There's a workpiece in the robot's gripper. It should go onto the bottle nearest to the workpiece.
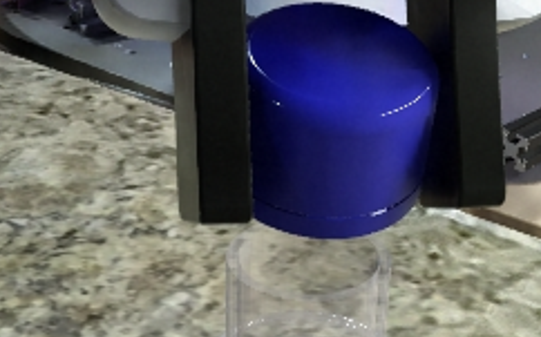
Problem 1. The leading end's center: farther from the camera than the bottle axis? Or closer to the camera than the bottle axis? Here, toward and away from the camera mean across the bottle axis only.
Farther

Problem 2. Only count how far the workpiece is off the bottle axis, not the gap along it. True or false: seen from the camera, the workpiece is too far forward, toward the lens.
False
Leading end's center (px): (320, 171)
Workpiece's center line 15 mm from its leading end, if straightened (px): (324, 81)

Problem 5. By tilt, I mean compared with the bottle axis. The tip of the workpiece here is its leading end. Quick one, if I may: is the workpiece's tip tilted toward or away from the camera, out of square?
Away
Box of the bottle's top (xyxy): [226, 216, 391, 300]
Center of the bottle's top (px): (309, 256)
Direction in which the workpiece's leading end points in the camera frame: [-0.16, 0.75, 0.64]

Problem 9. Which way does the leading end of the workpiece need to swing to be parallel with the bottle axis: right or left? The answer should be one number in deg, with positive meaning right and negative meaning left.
3.8

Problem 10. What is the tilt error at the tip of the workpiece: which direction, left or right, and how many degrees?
Left, 3.8°
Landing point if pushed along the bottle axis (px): (316, 241)
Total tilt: 12.2 deg
